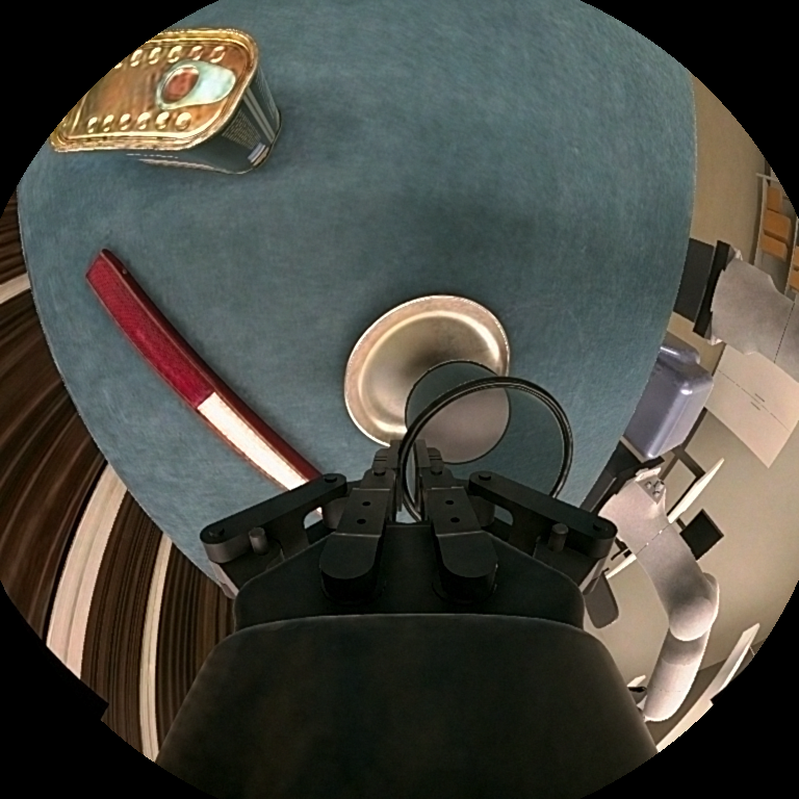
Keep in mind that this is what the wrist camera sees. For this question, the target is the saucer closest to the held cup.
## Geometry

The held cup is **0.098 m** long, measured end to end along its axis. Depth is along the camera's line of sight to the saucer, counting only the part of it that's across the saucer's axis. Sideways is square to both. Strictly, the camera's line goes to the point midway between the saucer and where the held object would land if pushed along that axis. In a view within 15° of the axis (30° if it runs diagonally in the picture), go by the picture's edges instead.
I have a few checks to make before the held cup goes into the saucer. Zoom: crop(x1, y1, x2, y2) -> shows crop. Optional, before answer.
crop(170, 180, 580, 590)
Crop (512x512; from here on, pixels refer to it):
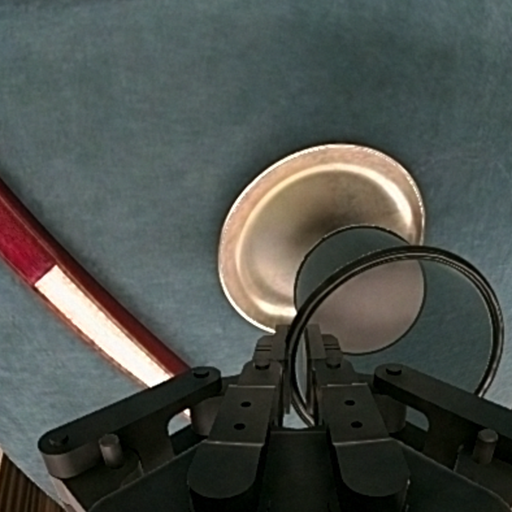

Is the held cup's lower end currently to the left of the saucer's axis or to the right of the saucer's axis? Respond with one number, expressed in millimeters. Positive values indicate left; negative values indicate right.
-2.5

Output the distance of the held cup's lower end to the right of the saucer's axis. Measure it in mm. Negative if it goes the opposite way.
2.5

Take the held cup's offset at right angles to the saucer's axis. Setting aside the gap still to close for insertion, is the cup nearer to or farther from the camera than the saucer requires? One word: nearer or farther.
farther

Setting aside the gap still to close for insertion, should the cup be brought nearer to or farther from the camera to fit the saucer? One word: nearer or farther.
nearer

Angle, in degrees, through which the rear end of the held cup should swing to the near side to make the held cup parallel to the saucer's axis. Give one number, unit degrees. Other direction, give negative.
-25

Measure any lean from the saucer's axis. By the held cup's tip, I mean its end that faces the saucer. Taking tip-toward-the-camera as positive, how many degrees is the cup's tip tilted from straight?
-25 degrees

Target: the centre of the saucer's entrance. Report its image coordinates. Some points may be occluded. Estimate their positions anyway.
[330, 252]

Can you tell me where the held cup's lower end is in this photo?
[361, 292]

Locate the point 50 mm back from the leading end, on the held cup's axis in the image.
[379, 321]

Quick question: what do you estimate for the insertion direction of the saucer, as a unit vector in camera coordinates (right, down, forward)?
[-0.25, -0.56, 0.79]

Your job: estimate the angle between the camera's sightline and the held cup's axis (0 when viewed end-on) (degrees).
20 degrees

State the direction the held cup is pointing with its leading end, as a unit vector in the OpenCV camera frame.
[0.00, -0.25, 0.97]

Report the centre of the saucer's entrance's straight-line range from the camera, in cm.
23.8 cm

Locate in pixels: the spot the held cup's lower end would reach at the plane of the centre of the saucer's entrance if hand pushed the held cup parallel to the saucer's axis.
[348, 272]

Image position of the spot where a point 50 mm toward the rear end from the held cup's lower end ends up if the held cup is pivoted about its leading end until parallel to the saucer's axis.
[397, 347]

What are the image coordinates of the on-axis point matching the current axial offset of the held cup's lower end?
[343, 272]

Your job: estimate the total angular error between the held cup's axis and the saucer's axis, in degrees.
25 degrees
